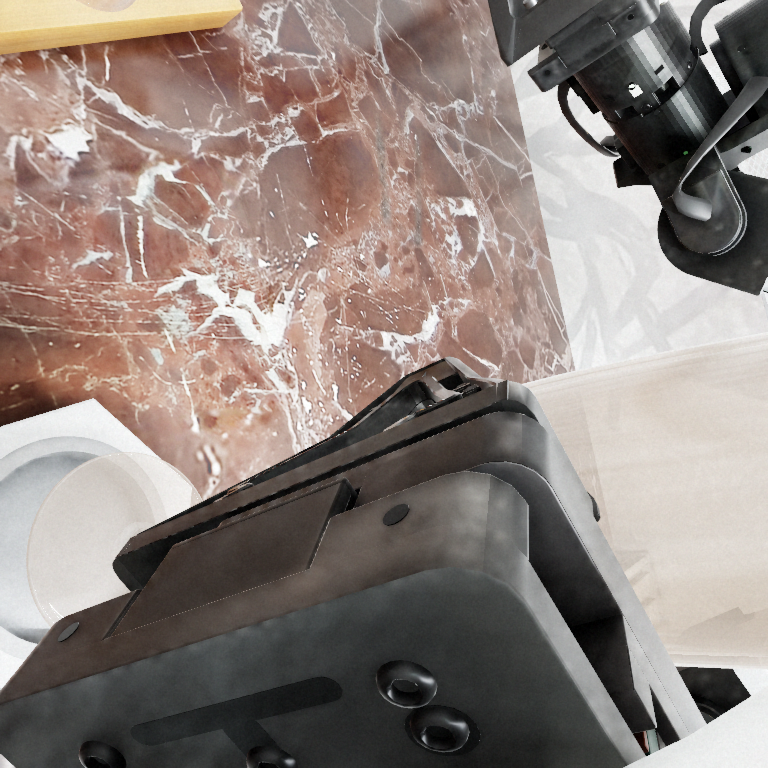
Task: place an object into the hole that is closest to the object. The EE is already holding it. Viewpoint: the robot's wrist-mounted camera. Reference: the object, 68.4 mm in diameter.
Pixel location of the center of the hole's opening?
(73,544)

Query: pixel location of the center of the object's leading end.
(127,549)

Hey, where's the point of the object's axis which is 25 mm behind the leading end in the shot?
(167,546)

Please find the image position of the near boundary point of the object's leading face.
(25,563)

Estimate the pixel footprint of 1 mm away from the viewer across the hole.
2.7

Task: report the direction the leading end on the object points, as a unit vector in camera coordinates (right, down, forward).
[-0.76, 0.20, 0.62]

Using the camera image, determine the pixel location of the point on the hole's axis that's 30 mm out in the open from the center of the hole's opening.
(116,538)

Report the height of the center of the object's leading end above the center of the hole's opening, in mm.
26.6 mm

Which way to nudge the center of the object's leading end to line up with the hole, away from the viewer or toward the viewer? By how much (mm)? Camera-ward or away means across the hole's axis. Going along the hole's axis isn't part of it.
Toward, 5.8 mm

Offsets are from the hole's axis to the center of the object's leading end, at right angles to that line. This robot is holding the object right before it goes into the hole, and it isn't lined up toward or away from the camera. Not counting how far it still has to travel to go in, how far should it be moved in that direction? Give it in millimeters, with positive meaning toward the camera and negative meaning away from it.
+5.8 mm

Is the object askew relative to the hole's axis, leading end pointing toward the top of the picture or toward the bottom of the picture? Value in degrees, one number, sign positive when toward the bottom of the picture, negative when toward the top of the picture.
-1

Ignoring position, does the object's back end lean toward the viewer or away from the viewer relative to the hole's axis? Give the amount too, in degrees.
Toward, 1 degree

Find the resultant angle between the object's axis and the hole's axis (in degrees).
2 degrees
